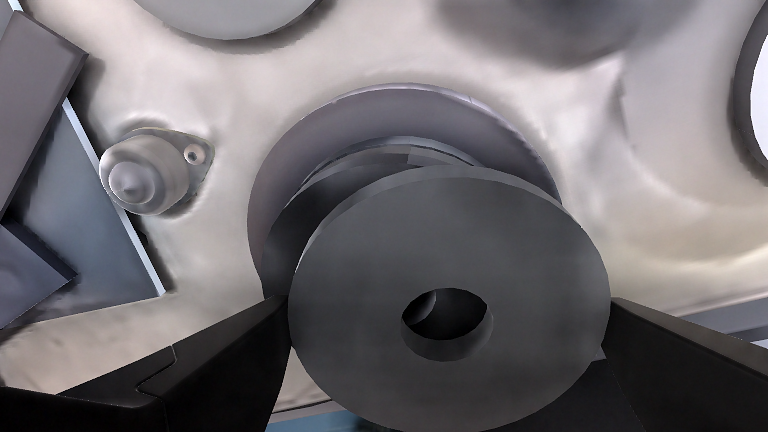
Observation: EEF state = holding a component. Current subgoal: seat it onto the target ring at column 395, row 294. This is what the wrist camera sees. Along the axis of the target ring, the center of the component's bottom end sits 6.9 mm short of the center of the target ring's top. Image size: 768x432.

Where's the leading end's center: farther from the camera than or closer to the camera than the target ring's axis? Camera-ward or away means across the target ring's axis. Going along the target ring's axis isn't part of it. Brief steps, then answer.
Leading end at (443, 306), target ring at (395, 294)
Gap along the axis ≈ 6.9 mm
Pushed straight on, it lands at (442, 290)
Its miss has a component of 8.7 px closer to the camera
Scale that way ≈ 3.11 px/mm
Offset = 8.7 / 3.11 = 2.8 mm
Final answer: closer
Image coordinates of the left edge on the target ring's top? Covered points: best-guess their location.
(260, 283)
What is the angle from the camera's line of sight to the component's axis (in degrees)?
38°
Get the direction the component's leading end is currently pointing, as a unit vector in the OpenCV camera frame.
[0.02, -0.43, 0.90]
